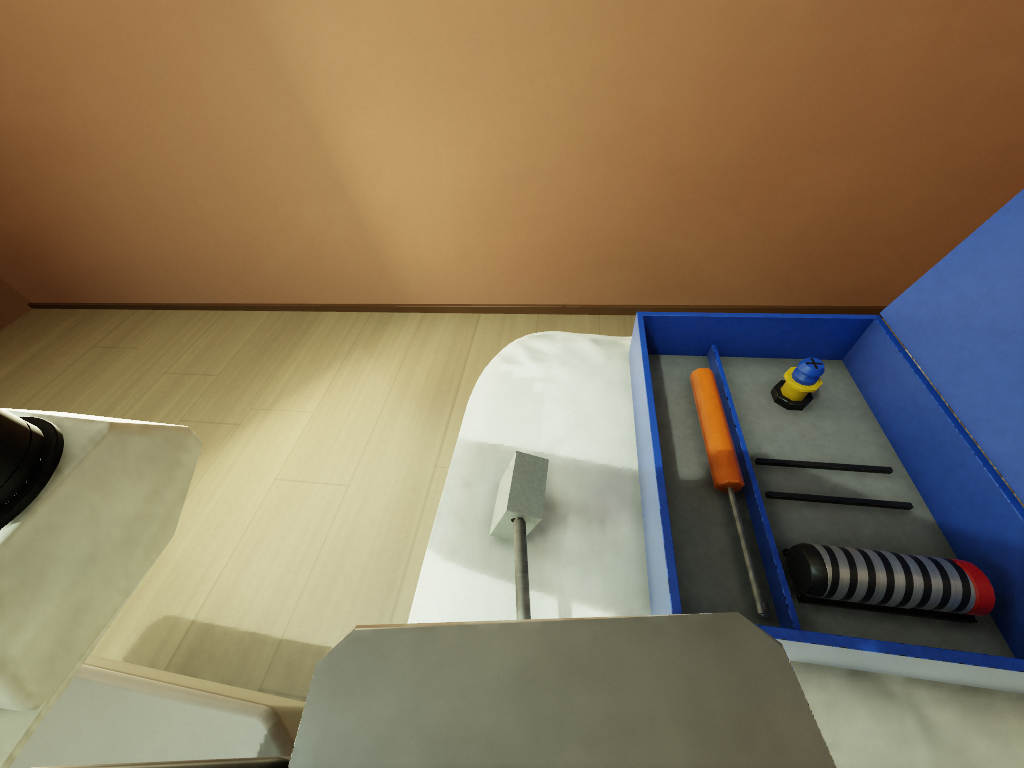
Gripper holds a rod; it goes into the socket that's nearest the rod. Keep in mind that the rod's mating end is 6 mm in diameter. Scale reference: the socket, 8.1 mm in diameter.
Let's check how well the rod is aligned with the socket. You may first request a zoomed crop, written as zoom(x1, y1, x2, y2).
zoom(460, 480, 580, 600)
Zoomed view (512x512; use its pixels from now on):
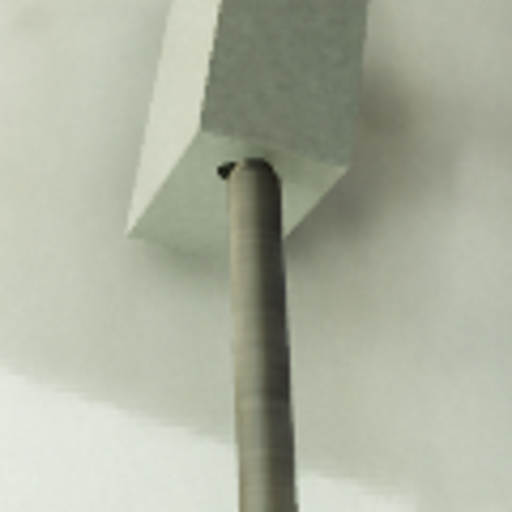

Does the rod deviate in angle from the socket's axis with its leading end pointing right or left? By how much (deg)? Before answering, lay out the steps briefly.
Leading end at (253, 163)
30 mm back along its center line: (266, 455)
If it were straight, that would be at (209, 451)
The difference has a component of 56.4 px right
At about 9.87 px/mm, that's 56.4 / 9.87 = 5.7 mm
Its back end leans asin(5.7 / 30) = 11° that way, so its leading end points left
Answer: Left, 11°

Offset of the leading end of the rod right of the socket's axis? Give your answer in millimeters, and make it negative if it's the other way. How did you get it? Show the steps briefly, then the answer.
Leading end at (253, 163), socket at (251, 176)
Gap along the axis ≈ 0.5 mm
Pushed straight in, it lands at (253, 158)
Its miss has a component of 0.0 px right
Scale that way ≈ 8.71 px/mm
Offset = 0.0 / 8.71 = 0.0 mm
Answer: 0.0

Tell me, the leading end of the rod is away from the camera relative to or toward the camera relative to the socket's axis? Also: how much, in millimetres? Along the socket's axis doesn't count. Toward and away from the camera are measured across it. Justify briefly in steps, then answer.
Leading end at (253, 163), socket at (251, 176)
Gap along the axis ≈ 0.5 mm
Pushed straight in, it lands at (253, 158)
Its miss has a component of 18.0 px toward the camera
Scale that way ≈ 3.22 px/mm
Offset = 18.0 / 3.22 = 5.6 mm
Answer: Toward, 5.6 mm
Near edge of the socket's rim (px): (253, 163)
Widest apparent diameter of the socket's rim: 70 px
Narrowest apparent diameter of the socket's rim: 26 px
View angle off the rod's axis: 69°
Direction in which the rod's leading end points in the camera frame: [-0.03, -0.76, 0.64]
